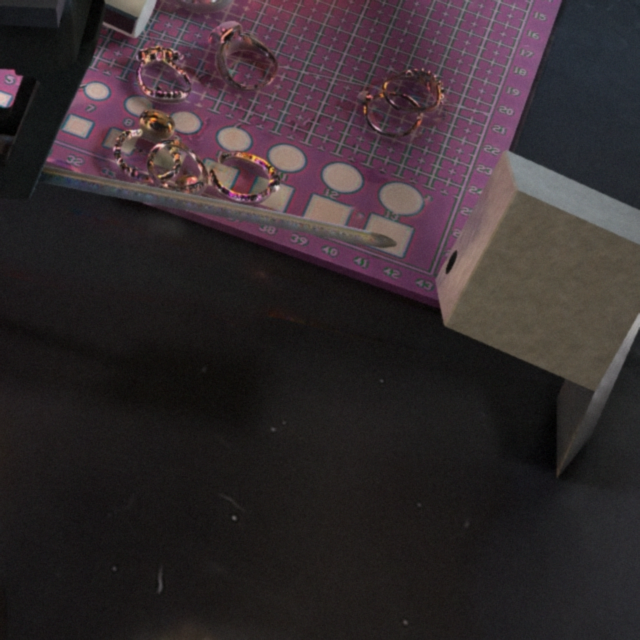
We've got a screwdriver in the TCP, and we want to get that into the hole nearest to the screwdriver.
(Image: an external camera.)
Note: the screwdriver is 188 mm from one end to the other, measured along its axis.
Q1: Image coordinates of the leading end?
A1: [396, 244]
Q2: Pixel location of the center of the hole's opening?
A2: [451, 262]
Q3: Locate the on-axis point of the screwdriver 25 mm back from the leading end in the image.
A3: [308, 225]
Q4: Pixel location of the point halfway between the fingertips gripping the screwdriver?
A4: [5, 176]
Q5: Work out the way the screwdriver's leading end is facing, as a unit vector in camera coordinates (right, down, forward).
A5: [0.97, 0.22, -0.07]
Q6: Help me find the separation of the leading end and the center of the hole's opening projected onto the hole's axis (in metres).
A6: 0.016 m
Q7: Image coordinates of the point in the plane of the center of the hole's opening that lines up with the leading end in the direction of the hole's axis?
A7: [449, 267]
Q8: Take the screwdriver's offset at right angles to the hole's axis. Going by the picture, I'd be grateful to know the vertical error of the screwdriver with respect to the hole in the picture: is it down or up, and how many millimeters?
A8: Down, 2 mm
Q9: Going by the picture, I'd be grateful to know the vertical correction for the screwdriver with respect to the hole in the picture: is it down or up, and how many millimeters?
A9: Up, 2 mm
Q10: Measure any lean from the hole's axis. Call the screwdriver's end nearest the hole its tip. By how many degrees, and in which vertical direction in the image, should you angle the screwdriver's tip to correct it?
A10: 11° down
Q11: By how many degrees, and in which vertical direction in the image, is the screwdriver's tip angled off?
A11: 11° up
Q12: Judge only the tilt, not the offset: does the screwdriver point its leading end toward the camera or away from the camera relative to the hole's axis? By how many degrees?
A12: toward, 15°
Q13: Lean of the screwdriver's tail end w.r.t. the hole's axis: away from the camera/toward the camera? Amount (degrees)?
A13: away, 15°
